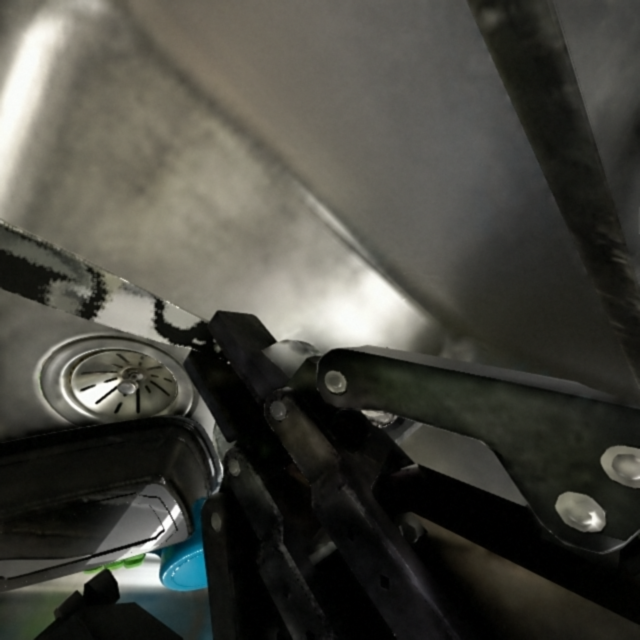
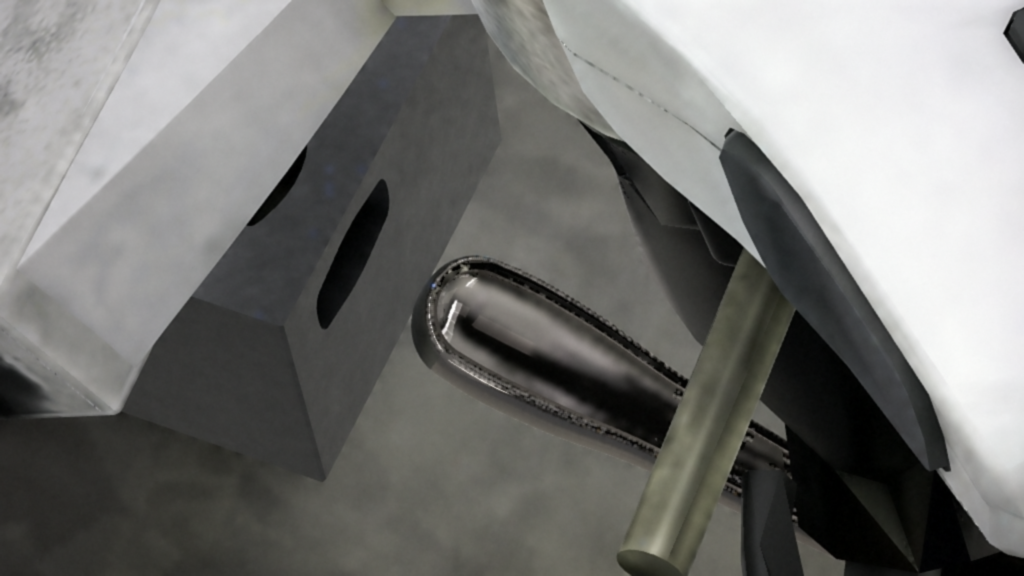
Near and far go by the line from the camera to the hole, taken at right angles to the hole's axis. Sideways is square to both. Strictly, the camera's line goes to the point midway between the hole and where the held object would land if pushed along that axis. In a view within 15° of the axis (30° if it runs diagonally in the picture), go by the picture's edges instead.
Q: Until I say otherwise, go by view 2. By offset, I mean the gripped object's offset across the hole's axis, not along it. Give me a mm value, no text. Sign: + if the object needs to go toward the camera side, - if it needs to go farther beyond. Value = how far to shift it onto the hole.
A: -2

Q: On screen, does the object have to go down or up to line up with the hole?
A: Up

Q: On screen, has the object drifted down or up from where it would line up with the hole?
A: Down

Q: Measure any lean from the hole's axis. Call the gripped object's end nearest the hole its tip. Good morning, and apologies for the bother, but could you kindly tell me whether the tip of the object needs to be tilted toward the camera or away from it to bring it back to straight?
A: Away

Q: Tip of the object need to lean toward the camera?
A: No

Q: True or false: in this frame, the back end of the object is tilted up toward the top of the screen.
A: False

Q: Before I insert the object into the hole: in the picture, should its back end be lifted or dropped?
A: Lifted
